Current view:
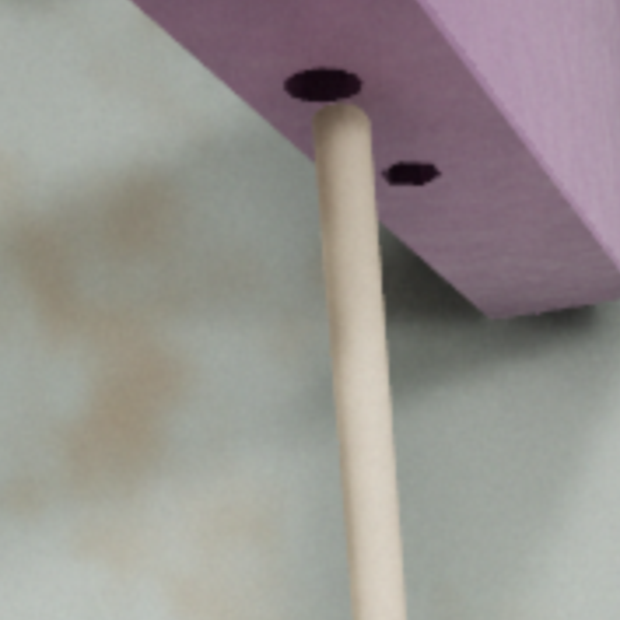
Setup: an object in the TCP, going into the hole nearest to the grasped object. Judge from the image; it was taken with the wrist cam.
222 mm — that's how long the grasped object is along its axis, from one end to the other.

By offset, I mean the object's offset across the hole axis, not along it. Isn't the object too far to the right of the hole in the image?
Yes
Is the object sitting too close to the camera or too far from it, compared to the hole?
Too far
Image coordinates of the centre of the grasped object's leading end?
(339, 112)
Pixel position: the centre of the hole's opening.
(323, 85)
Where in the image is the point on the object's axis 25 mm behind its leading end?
(374, 474)
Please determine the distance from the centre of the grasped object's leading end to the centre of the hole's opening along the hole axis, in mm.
1.2 mm
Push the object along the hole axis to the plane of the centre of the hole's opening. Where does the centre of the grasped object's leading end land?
(338, 94)
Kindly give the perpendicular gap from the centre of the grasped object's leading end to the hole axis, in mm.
1.8 mm
